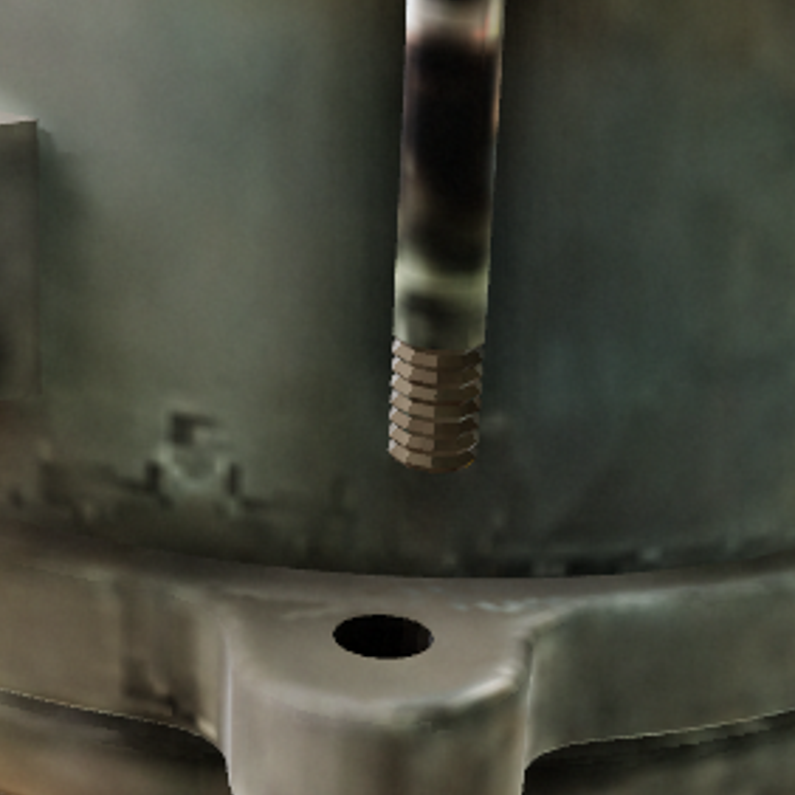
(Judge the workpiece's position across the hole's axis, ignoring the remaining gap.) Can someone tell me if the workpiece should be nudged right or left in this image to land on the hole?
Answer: It should be nudged left.
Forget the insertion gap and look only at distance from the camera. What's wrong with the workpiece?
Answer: Too far from the camera.
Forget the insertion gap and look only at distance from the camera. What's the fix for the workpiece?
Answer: Move it toward the camera.
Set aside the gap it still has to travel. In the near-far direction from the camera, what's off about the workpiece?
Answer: It's too far from the camera.
